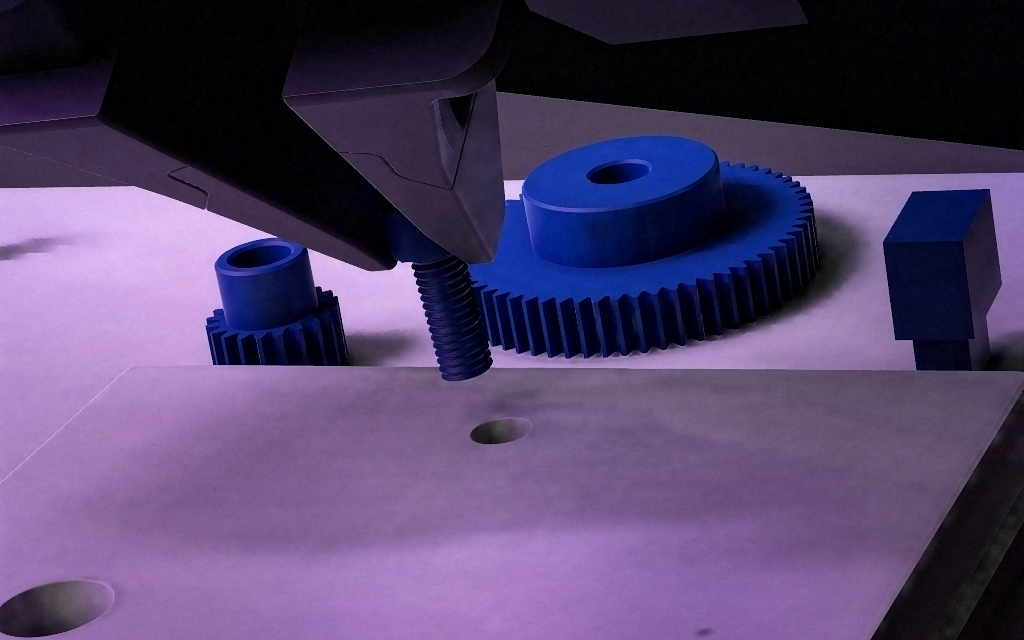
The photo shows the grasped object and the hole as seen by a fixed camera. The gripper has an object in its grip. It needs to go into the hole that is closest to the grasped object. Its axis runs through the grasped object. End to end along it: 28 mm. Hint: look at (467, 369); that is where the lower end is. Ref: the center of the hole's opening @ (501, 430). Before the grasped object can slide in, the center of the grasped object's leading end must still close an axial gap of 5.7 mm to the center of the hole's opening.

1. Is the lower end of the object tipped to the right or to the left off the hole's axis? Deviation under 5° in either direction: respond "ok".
ok
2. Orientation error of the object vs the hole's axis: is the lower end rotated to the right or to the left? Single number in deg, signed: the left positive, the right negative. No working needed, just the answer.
-4.0
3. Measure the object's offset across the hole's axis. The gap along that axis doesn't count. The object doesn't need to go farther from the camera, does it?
No, it doesn't.
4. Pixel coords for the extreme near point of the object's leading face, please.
(468, 379)
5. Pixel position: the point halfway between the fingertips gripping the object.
(432, 248)
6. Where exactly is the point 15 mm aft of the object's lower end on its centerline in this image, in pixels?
(443, 278)
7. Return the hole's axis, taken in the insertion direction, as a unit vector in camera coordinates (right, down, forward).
[0.16, 0.91, 0.37]
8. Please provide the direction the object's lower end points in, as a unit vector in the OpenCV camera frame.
[0.23, 0.91, 0.34]
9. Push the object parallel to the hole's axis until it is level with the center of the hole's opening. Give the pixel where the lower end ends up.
(473, 404)
